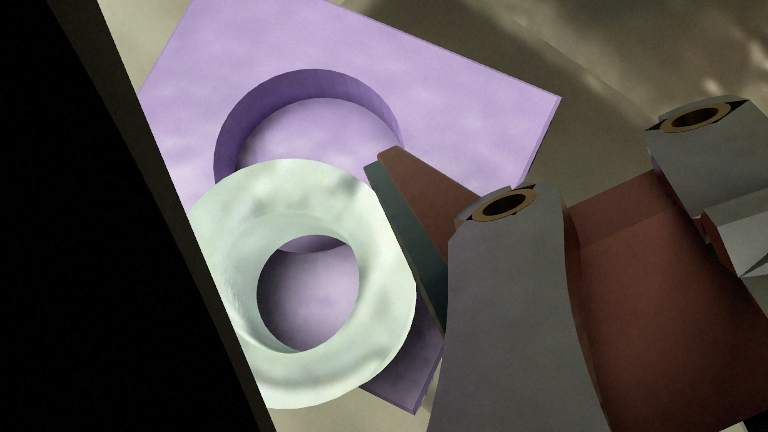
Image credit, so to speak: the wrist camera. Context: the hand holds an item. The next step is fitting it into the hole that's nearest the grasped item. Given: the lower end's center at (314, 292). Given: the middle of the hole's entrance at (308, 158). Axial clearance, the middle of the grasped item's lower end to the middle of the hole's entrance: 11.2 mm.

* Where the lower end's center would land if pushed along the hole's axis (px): (323, 300)

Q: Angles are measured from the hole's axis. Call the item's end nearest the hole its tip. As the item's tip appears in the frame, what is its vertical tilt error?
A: Tip tilted up
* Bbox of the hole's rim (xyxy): [213, 69, 404, 252]

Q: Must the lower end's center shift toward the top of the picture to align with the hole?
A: Yes

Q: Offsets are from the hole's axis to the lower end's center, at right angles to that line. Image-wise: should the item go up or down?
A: Up

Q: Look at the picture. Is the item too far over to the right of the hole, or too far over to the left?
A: right

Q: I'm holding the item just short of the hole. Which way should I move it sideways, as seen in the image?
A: Left.
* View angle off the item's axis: 10°
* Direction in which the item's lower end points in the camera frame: [0.06, 0.17, 0.98]
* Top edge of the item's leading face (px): (315, 192)
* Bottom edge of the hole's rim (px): (306, 253)
